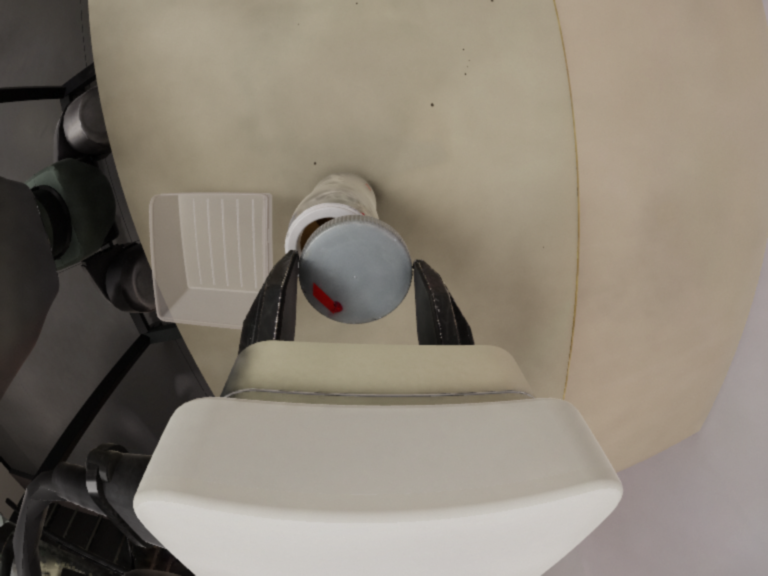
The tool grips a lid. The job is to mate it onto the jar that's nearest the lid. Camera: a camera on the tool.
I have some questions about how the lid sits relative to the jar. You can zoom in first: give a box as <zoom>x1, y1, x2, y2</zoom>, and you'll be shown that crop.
<zoom>210, 140, 420, 350</zoom>
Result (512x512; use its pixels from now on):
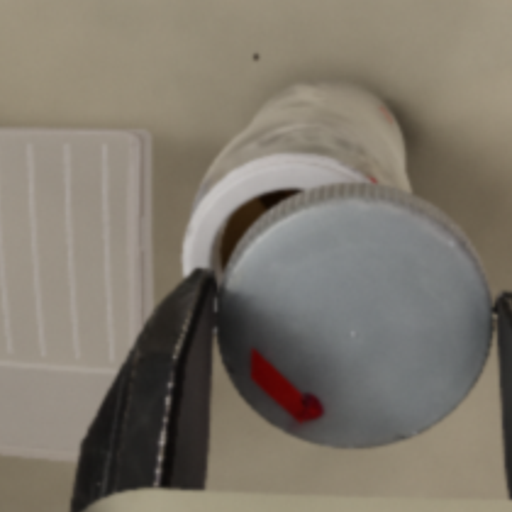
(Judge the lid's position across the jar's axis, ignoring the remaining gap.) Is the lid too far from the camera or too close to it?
Too far from the camera, by 1.5 mm.
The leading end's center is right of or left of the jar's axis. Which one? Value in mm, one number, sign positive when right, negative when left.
+13.3
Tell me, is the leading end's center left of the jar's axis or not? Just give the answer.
No
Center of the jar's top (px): (292, 269)
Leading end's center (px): (354, 313)
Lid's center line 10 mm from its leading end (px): (354, 335)
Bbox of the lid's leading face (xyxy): [220, 182, 489, 429]
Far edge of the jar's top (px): (277, 367)
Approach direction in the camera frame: [-0.05, -0.43, 0.90]
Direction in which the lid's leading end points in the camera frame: [-0.07, -0.45, 0.89]
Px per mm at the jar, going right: 5.0
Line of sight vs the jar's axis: 20.3°
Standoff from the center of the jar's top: 13.3 mm
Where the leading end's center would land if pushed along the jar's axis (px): (356, 287)
